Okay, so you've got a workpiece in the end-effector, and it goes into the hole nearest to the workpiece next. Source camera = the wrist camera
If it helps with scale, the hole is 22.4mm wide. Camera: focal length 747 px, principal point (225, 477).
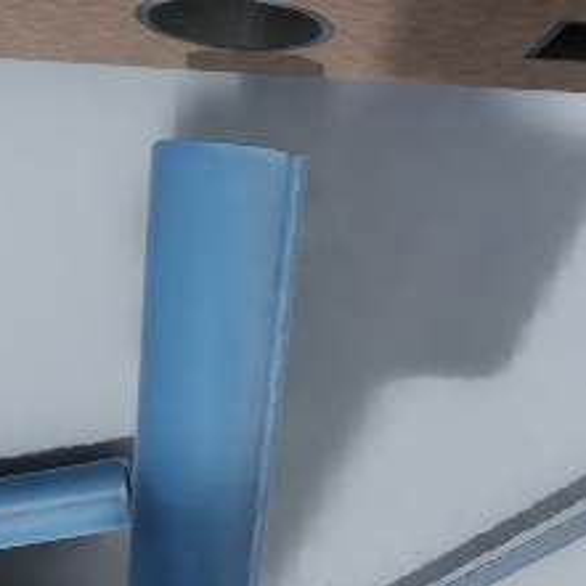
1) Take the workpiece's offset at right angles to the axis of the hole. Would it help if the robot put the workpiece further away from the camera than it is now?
No

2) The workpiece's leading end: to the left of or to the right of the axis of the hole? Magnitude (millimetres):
right, 1 mm

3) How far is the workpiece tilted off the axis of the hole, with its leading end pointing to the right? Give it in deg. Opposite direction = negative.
1
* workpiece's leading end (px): (229, 151)
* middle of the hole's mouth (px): (235, 25)
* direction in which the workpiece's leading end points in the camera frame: [0.09, -0.95, -0.31]
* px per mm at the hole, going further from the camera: 2.1
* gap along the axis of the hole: 14 mm
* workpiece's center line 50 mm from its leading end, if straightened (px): (204, 494)
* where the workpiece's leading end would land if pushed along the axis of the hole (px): (238, 32)
